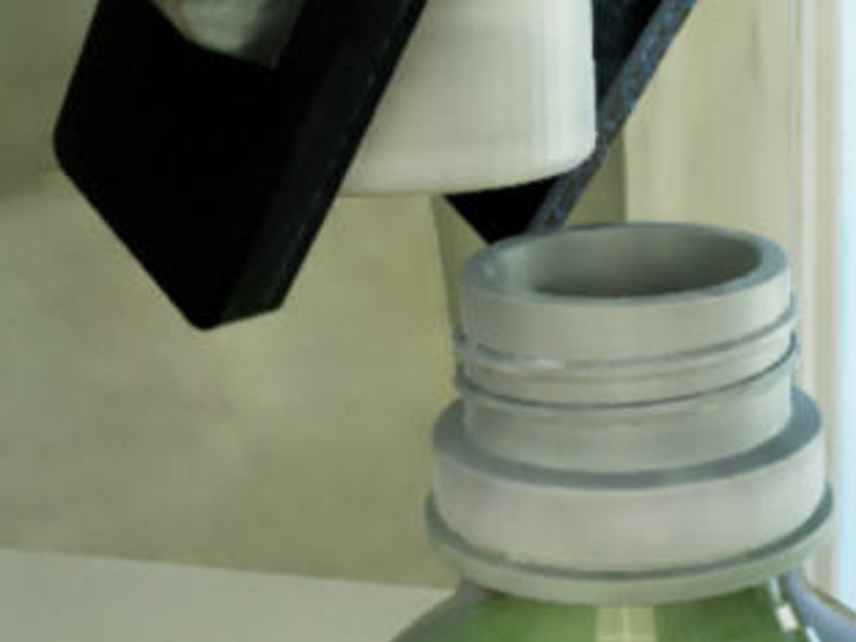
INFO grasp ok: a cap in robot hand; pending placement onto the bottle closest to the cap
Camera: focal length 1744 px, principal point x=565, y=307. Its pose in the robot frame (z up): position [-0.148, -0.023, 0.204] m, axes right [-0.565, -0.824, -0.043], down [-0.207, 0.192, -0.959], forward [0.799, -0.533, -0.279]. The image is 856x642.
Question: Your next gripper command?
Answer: Shift the cap 16.4 mm to the right and 7.2 mm nearer to the camera. Then push it straight on.

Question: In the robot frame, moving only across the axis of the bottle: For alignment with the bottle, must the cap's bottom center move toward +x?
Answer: no

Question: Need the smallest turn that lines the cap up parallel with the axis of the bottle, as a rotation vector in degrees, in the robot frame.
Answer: [-1, 0, 0]

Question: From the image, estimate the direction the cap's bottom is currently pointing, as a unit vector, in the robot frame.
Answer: [-0.01, 0.02, -1.00]
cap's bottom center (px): x=407, y=162
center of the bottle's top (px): x=624, y=258
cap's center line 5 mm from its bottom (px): x=403, y=99
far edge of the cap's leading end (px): x=415, y=131
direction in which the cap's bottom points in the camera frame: [0.03, 0.96, 0.26]
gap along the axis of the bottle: 6.8 mm
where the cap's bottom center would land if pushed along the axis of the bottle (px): x=413, y=246
